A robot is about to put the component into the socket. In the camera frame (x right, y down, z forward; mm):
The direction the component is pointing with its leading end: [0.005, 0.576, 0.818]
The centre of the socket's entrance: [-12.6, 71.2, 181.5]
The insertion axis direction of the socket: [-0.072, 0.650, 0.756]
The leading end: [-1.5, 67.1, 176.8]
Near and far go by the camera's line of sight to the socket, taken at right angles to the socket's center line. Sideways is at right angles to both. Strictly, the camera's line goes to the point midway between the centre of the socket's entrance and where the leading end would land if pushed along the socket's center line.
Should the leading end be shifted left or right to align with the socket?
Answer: Left
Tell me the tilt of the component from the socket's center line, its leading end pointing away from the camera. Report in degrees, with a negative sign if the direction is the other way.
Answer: +6
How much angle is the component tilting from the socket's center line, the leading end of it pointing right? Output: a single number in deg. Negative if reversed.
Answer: +4
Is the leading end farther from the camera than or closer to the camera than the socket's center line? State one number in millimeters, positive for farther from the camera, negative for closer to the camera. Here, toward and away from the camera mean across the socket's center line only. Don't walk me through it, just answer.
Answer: +1.1
